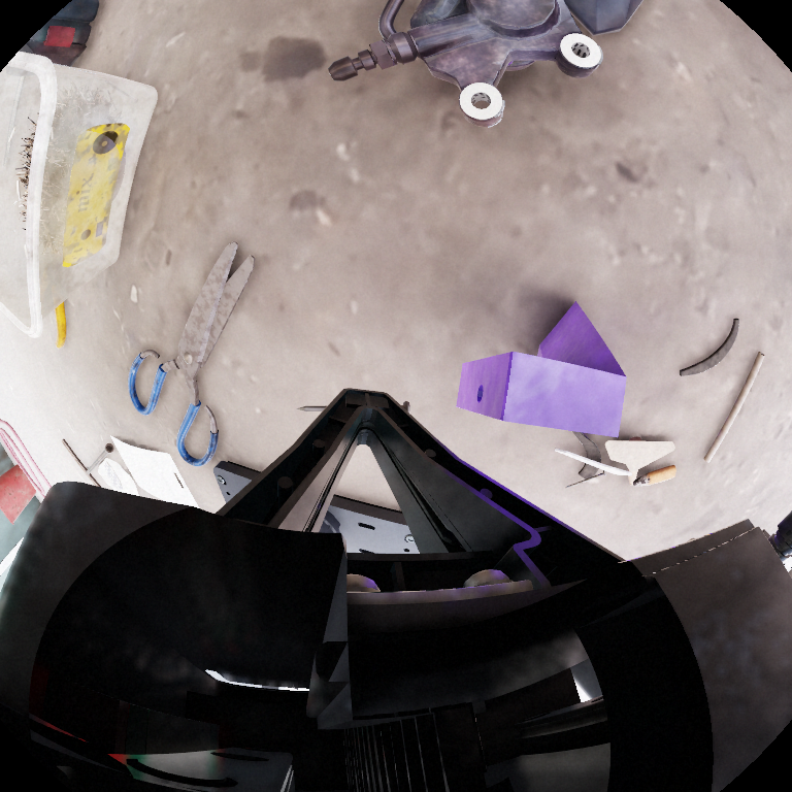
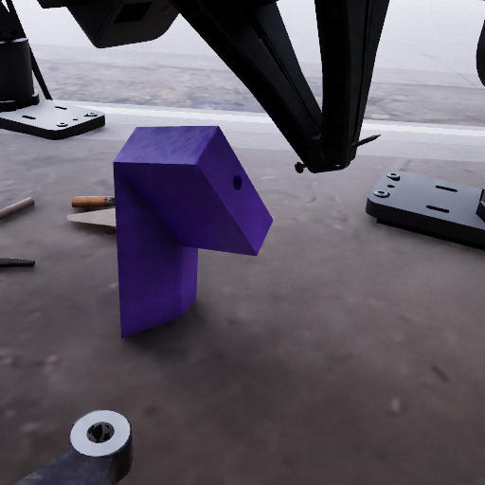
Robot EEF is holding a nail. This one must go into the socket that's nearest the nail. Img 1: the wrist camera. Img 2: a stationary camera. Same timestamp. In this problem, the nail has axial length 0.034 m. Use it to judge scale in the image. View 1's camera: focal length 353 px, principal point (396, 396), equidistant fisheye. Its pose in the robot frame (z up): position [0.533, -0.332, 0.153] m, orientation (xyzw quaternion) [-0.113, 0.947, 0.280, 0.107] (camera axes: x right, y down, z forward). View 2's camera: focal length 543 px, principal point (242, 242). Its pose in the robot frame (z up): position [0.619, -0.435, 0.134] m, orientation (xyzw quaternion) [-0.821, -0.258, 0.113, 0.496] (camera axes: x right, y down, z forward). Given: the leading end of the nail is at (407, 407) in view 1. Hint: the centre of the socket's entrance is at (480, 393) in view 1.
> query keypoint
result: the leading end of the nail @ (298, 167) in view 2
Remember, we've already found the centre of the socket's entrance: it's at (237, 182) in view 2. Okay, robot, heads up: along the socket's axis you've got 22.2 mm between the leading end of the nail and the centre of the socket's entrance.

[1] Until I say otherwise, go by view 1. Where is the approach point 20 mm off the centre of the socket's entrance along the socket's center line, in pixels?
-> (418, 383)
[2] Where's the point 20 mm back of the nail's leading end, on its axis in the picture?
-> (344, 408)
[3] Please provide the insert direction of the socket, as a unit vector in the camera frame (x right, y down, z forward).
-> [0.99, 0.15, 0.05]
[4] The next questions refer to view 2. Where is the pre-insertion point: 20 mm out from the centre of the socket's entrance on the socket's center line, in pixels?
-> (285, 184)
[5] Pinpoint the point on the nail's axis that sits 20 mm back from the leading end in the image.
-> (344, 149)
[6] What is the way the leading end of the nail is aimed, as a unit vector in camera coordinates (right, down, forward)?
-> [-0.69, 0.21, 0.70]
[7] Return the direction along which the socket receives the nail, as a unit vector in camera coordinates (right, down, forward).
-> [-0.84, -0.10, 0.54]
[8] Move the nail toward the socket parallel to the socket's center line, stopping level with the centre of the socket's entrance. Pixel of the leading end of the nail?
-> (245, 166)
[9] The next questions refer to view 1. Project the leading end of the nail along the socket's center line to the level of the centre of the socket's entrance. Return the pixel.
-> (476, 418)
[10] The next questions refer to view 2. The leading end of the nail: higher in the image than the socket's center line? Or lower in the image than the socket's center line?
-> Higher
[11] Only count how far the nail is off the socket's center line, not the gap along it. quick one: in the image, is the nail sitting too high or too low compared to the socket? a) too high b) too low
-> a
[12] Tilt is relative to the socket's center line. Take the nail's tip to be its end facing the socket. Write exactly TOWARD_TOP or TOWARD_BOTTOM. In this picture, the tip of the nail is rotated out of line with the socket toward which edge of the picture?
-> TOWARD_BOTTOM
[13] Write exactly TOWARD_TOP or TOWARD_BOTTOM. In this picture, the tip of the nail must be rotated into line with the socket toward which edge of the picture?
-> TOWARD_TOP
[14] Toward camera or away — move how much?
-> 4.9 mm toward the camera.
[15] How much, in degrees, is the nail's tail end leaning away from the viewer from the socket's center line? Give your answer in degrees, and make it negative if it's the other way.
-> -11.2
